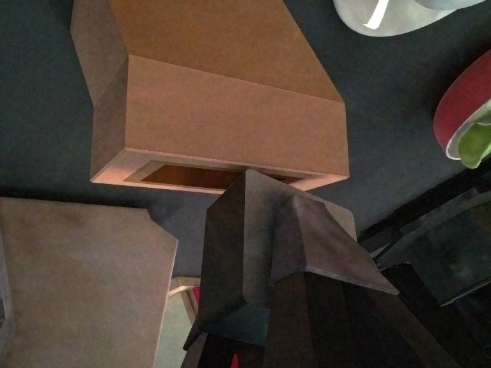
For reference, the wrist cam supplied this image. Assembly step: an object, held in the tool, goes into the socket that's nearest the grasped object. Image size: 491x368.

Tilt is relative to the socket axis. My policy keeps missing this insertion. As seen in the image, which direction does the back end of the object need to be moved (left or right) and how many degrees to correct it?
Right, 2 degrees

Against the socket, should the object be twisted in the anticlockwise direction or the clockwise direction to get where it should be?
anticlockwise

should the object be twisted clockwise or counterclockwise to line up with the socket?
counterclockwise

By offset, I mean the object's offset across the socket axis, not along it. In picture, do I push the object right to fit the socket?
No

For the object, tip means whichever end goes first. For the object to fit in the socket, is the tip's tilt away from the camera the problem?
Yes

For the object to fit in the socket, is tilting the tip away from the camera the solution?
No
